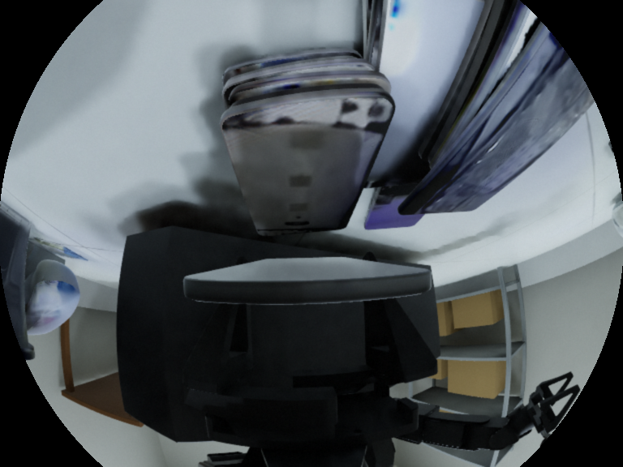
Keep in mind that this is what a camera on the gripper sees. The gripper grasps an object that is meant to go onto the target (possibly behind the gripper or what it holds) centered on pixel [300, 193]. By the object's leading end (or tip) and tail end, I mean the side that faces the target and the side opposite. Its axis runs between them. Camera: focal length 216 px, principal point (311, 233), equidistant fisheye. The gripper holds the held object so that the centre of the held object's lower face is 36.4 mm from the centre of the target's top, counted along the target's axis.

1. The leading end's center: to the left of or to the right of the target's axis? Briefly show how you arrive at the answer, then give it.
Leading end at (305, 262), target at (300, 193)
Gap along the axis ≈ 36.4 mm
Pushed straight on, it lands at (303, 210)
Its miss has a component of 2.0 px to the right
Scale that way ≈ 1.57 px/mm
Offset = 2.0 / 1.57 = 1.3 mm
Answer: Right
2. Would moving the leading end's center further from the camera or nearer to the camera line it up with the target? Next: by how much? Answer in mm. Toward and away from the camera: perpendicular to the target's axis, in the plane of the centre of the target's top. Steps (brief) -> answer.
Leading end at (305, 262), target at (300, 193)
Gap along the axis ≈ 36.4 mm
Pushed straight on, it lands at (303, 210)
Its miss has a component of 16.4 px further from the camera
Scale that way ≈ 0.78 px/mm
Offset = 16.4 / 0.78 = 21.0 mm
Answer: Nearer, 21.0 mm
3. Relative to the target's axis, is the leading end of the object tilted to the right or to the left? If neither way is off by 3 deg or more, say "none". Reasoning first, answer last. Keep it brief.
Leading end at (305, 262)
10 mm back along its center line: (306, 278)
If it were straight, that would be at (306, 278)
The difference has a component of 0.3 px to the left
At about 1.63 px/mm, that's 0.3 / 1.63 = 0.2 mm
Its tail end leans asin(0.2 / 10) = 1° that way, so its leading end points to the right
Answer: none
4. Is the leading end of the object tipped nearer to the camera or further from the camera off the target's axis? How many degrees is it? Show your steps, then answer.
If it were straight, the object would be seen about 76° from end-on
It's seen about 93° from end-on
Its tail end leans 93 - 76 = 17° further from the camera, so its leading end points nearer to the camera
Answer: Nearer, 17 deg
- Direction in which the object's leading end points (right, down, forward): [-0.03, -1.00, 0.08]
